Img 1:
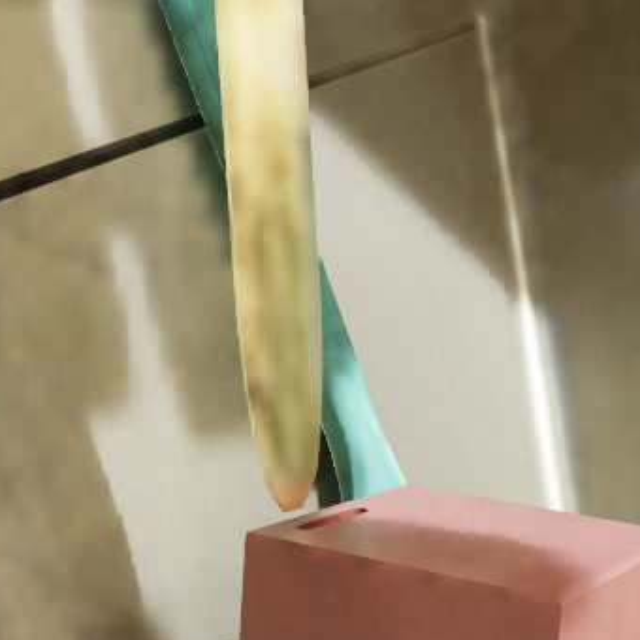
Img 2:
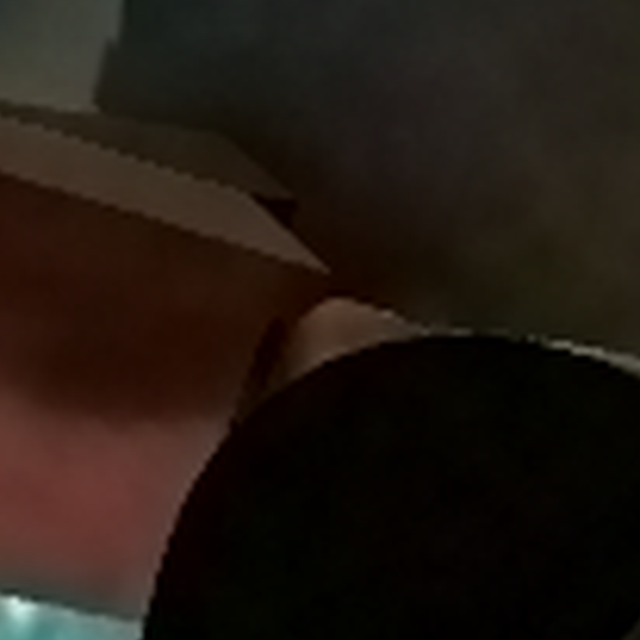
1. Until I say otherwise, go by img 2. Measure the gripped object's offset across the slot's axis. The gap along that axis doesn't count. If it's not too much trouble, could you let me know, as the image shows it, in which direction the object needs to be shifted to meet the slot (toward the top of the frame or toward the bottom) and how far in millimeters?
Toward the bottom of the frame, 6.0 mm

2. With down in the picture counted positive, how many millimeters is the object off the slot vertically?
-6.0 mm

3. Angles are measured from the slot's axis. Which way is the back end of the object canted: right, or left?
It's canted right.

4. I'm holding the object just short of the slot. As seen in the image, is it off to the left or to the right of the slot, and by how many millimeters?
To the right, 4.6 mm

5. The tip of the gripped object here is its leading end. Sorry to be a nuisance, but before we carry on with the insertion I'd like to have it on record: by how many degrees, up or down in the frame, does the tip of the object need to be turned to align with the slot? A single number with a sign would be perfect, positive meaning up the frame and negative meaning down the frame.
-7°

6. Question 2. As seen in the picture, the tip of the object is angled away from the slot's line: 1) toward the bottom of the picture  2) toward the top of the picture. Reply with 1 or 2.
2

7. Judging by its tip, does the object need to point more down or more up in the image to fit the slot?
down
